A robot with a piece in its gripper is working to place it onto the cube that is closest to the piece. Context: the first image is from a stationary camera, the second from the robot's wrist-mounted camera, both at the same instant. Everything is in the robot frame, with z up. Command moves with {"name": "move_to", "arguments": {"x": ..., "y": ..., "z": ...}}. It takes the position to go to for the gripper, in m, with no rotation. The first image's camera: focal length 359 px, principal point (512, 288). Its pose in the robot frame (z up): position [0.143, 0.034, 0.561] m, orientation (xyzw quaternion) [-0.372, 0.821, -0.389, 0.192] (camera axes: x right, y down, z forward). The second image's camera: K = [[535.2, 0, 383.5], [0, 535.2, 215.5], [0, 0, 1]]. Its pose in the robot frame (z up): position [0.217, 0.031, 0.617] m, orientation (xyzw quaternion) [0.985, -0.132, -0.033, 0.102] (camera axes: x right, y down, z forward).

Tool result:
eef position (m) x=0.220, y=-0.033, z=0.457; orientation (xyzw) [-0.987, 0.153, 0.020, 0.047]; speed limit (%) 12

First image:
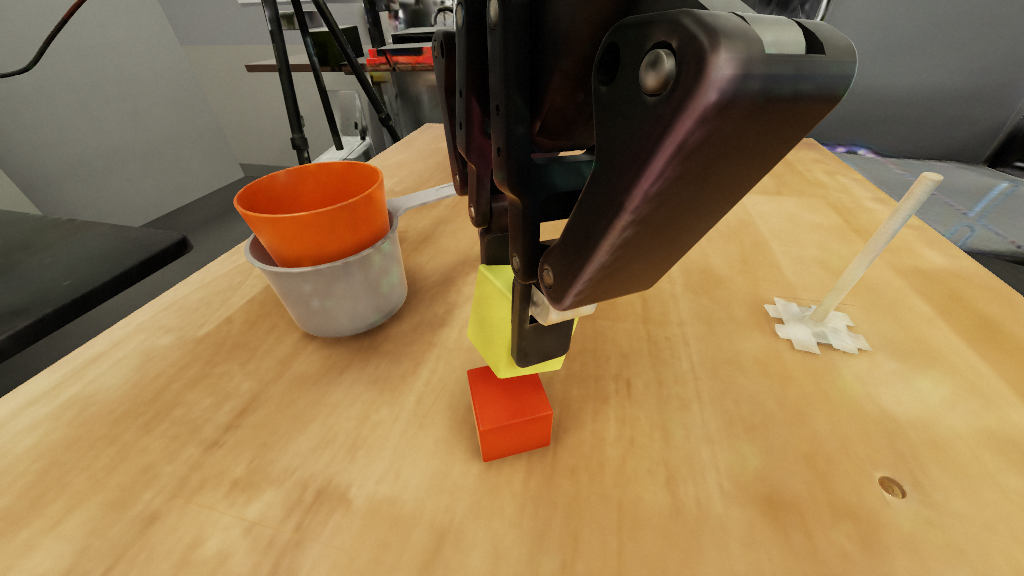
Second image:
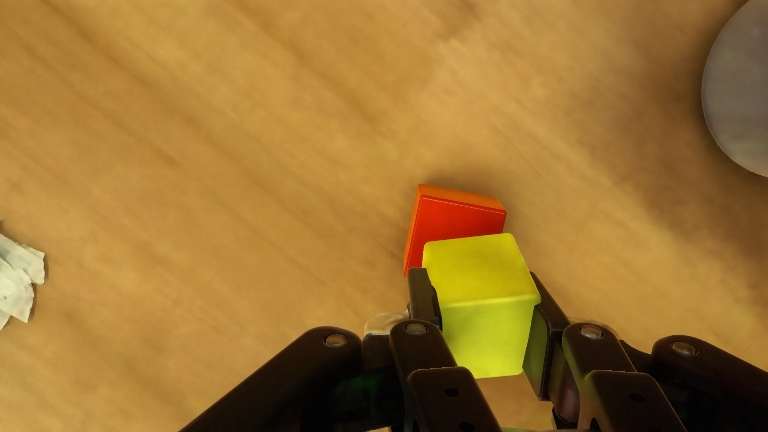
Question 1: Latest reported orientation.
[-0.987, 0.153, 0.020, 0.047]

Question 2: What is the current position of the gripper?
x=0.220, y=-0.033, z=0.457

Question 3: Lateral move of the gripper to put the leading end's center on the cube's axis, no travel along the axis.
{"name": "move_to", "arguments": {"x": 0.220, "y": -0.029, "z": 0.457}}
